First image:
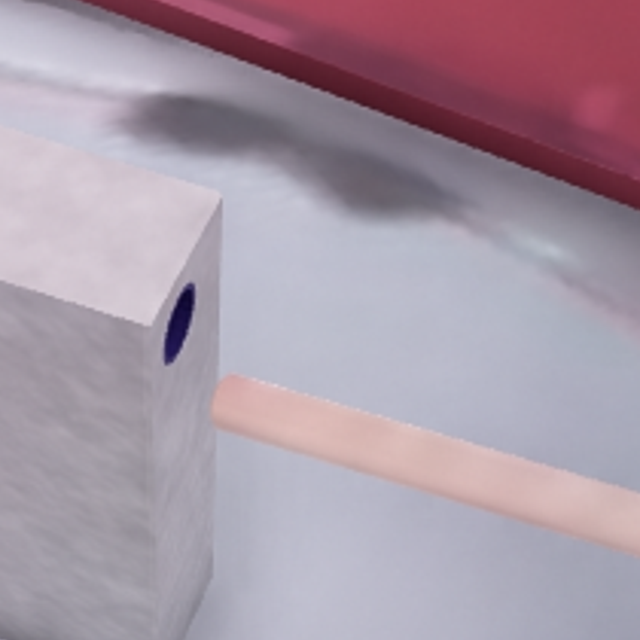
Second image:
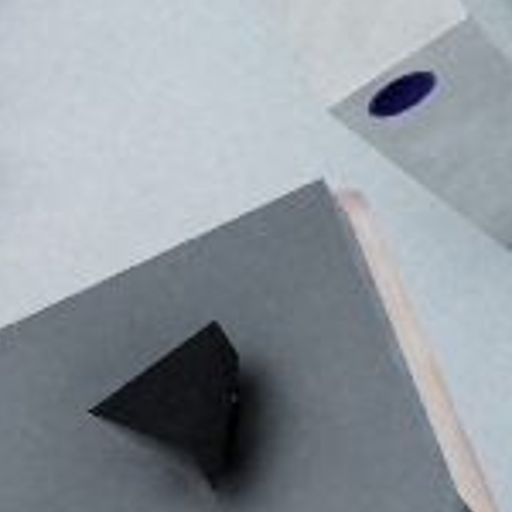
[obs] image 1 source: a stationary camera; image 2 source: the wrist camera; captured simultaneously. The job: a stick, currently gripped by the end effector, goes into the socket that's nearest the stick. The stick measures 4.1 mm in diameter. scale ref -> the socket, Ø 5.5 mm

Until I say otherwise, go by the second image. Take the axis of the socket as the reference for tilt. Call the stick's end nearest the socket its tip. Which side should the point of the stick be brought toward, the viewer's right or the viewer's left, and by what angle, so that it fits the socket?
The viewer's left, 5°
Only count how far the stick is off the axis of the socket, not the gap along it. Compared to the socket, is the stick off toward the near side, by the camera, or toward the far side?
Toward the near side, 2.2 mm.
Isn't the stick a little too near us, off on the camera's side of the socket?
Yes
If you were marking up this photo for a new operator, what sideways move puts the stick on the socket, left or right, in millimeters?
Right, 9.2 mm
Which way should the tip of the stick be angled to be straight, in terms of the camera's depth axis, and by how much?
Toward the camera, 6°
